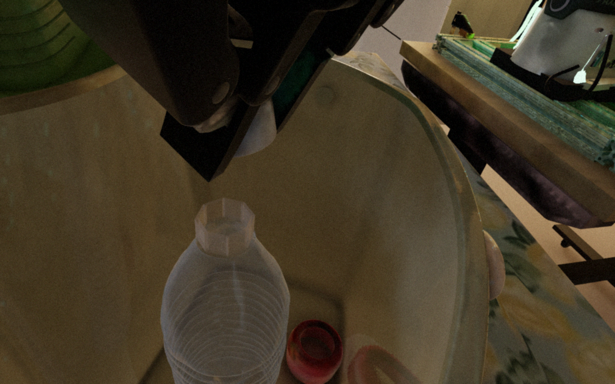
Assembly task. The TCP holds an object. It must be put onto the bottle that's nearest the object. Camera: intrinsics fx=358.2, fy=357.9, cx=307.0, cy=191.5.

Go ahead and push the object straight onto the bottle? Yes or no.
No. Swing the object's top 11° to the right and 6° toward the viewer, pivoting on its bottom. Shift the object 3.1 mm to the left. Then guide it straight on.
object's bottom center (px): (234, 139)
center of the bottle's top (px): (225, 216)
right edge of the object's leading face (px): (276, 133)
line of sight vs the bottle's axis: 46°
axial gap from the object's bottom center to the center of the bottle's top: 35.3 mm
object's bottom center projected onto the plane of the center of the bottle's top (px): (233, 215)
